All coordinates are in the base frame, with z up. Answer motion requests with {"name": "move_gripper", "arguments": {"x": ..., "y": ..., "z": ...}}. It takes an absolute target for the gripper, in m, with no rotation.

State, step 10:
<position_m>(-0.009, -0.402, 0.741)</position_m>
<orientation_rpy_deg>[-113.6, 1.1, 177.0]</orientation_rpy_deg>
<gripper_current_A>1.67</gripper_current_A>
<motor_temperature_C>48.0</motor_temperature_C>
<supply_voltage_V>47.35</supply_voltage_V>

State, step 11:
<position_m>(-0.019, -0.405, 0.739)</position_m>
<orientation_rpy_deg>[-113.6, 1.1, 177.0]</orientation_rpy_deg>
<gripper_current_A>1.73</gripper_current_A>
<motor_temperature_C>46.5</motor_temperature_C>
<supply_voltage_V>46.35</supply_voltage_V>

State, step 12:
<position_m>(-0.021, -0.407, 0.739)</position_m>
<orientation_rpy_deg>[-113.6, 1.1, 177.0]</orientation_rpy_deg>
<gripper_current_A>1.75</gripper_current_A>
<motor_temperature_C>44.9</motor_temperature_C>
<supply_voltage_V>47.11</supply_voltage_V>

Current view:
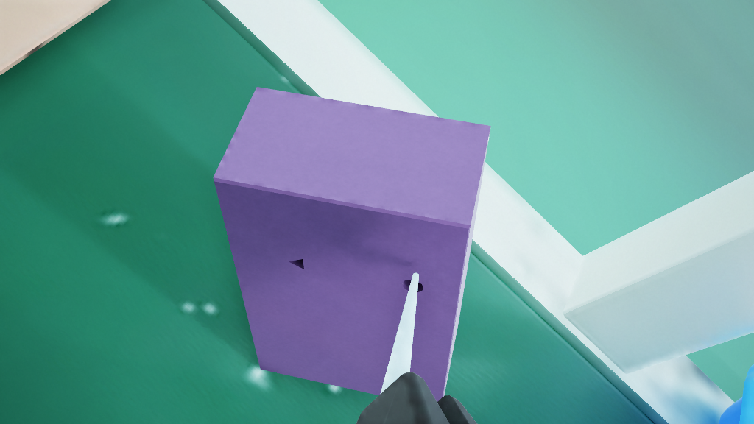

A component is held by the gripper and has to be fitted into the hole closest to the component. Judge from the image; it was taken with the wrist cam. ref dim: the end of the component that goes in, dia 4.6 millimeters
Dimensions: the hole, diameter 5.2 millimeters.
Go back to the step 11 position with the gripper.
{"name": "move_gripper", "arguments": {"x": -0.019, "y": -0.405, "z": 0.739}}
